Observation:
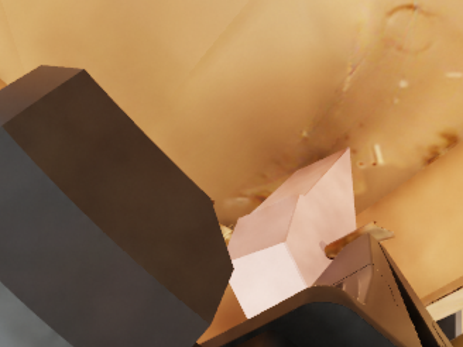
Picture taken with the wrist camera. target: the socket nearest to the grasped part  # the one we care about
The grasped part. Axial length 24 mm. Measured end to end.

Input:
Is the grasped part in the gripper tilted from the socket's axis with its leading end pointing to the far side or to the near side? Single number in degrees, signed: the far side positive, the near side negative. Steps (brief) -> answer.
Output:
Leading end at [325, 251]
20 mm back along its center line: [380, 232]
If it were straight, that would be at [376, 234]
The difference has a component of 6.0 px to the far side
At about 1.42 px/mm, that's 6.0 / 1.42 = 4.2 mm
Its tail end leans asin(4.2 / 20) = 12° that way, so its leading end points to the near side
=> -12
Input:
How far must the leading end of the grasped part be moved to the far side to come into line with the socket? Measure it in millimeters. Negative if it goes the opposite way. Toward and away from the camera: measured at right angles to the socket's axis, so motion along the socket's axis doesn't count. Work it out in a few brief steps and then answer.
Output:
Leading end at [325, 251], socket at [327, 251]
Gap along the axis ≈ 1.1 mm
Pushed straight in, it lands at [323, 252]
Its miss has a component of 4.3 px to the near side
Scale that way ≈ 1.62 px/mm
Offset = 4.3 / 1.62 = 2.7 mm
=> 2.7
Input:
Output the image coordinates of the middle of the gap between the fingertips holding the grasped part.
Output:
[367, 244]
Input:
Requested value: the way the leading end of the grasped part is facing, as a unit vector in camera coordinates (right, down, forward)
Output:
[-0.89, 0.39, 0.24]
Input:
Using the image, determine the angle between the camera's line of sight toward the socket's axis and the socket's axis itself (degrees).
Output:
57
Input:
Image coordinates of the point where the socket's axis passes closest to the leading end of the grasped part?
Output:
[329, 250]
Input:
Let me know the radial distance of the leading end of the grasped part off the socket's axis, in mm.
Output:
2.7
